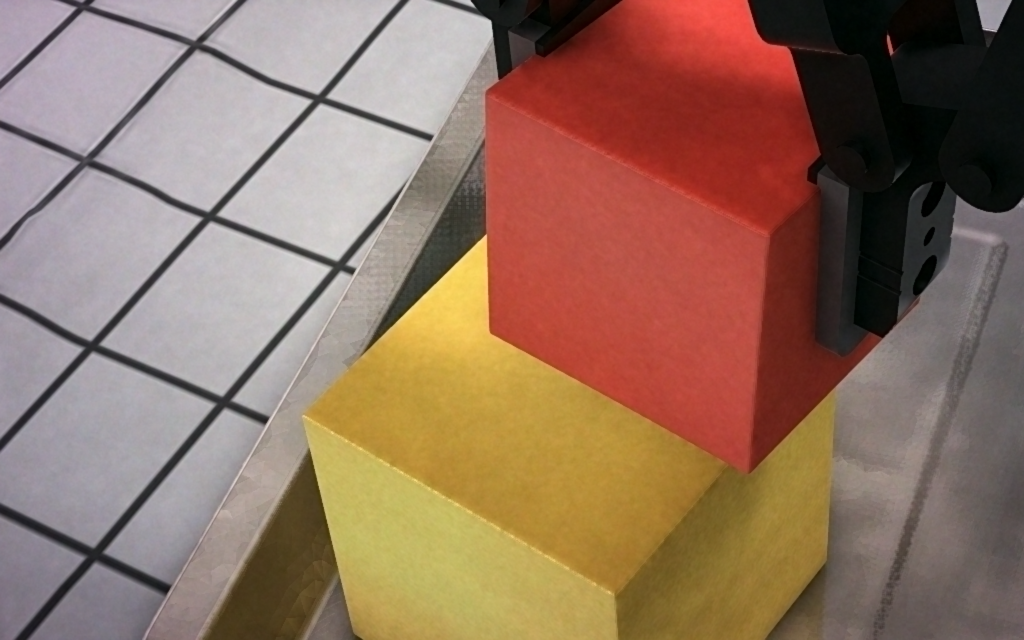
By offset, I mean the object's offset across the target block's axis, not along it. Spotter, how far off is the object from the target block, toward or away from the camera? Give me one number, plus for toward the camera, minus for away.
+17.7 mm
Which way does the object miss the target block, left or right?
right
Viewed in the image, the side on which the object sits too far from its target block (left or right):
Right
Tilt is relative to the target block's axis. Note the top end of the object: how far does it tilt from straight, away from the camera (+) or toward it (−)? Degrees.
5°
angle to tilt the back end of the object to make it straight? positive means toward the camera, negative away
+5°
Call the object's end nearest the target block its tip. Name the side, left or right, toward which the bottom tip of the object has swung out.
left
